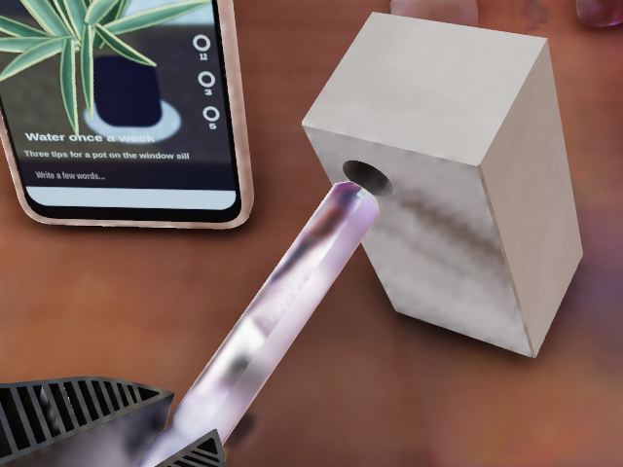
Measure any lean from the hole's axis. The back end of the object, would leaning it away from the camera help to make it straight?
No
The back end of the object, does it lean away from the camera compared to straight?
Yes
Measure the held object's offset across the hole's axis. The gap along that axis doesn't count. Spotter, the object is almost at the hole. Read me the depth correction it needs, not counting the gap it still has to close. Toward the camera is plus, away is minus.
-1.7 mm
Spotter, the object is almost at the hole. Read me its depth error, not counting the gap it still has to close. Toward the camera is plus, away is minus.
+1.7 mm
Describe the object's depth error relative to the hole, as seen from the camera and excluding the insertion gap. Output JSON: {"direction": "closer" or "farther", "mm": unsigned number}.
{"direction": "closer", "mm": 1.7}
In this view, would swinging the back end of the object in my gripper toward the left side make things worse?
Yes
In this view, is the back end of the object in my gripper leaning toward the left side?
Yes
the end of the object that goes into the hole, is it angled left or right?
right
